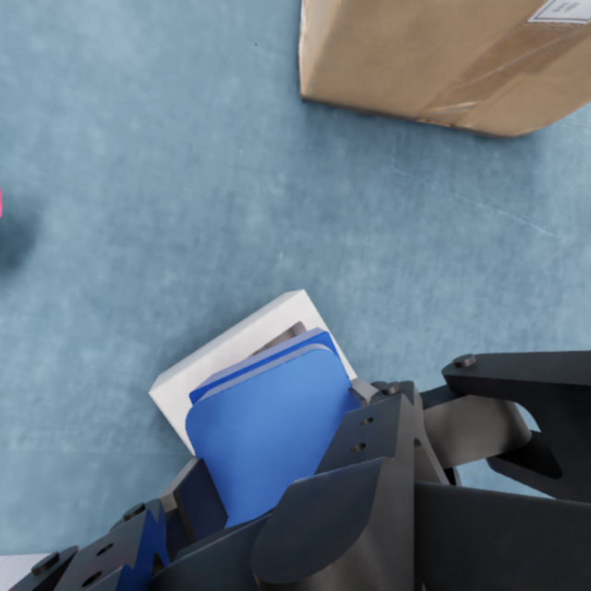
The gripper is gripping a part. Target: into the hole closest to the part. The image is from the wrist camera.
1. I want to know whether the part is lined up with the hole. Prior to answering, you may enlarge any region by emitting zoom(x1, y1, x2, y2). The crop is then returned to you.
zoom(80, 250, 370, 540)
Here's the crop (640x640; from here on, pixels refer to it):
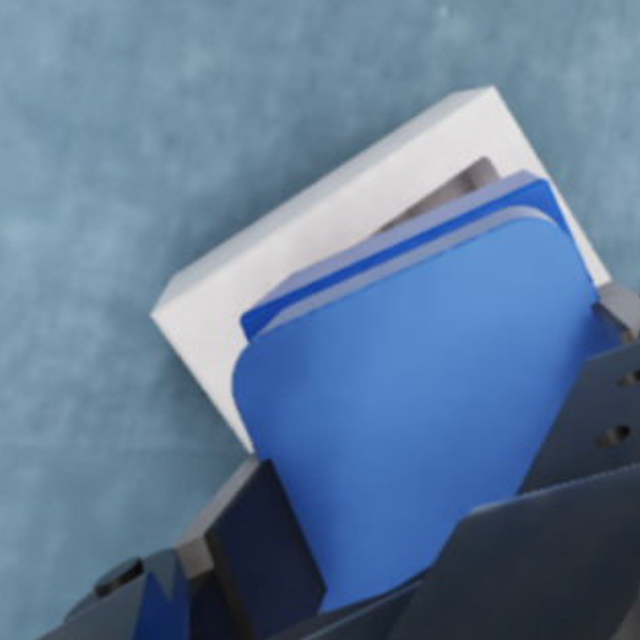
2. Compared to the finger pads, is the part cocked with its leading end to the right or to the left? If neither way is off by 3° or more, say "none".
none
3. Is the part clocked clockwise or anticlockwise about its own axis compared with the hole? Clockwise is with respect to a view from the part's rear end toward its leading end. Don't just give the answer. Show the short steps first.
Across its leading end, its midline runs from [339, 399] to [580, 287]
Matched to the hole, that would run from [348, 417] to [570, 268]
So it's rolled about 9° clockwise
Answer: clockwise
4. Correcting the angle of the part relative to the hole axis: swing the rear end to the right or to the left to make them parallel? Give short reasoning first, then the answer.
Leading end at [461, 342]
50 mm back along its center line: [462, 431]
If it were straight, that would be at [541, 430]
The difference has a component of 76.3 px to the left
At about 5.56 px/mm, that's 76.3 / 5.56 = 13.7 mm
Its rear end leans asin(13.7 / 50) = 16° that way, so its leading end points to the right
Answer: right
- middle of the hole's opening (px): [451, 326]
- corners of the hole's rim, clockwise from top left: [272, 303], [486, 153], [606, 347], [414, 509]
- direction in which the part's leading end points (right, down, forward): [-0.02, 0.06, 1.00]
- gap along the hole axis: 14.5 mm
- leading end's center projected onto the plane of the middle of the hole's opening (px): [445, 326]
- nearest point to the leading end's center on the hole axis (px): [467, 343]
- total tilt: 16°
